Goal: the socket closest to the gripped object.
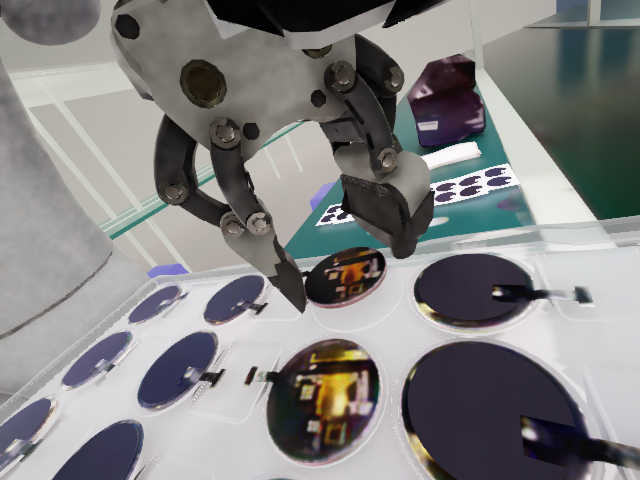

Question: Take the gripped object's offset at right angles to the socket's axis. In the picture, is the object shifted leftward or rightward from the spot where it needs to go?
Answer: It's shifted leftward.
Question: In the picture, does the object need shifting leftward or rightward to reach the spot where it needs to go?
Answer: It needs shifting rightward.
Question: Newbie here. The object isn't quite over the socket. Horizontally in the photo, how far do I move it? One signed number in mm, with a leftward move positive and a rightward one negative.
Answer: -1.3 mm
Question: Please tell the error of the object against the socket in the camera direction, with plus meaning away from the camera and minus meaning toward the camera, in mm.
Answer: +6.1 mm
